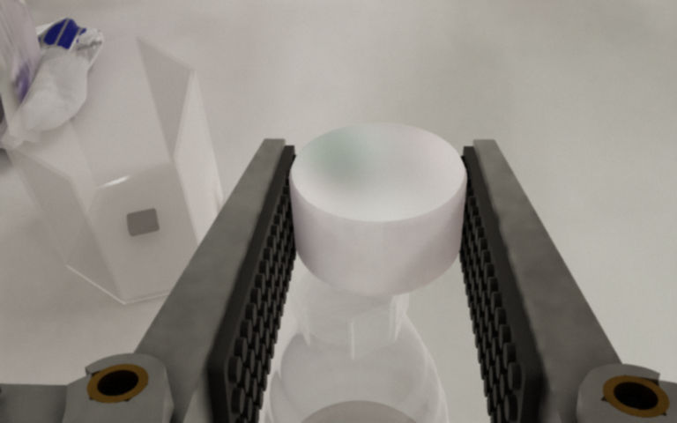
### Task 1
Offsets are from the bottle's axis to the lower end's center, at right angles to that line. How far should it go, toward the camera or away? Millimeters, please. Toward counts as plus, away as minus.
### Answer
-5 mm

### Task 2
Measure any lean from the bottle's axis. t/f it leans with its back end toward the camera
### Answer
false

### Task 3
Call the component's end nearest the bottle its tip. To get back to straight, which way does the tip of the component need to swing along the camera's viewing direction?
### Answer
Away from the camera

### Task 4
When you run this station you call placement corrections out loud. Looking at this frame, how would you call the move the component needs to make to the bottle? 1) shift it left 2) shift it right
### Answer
1

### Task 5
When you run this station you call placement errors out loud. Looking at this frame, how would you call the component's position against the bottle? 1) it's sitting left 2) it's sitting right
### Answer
2

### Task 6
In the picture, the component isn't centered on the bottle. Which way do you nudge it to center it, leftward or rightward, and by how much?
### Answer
Leftward, 6 mm
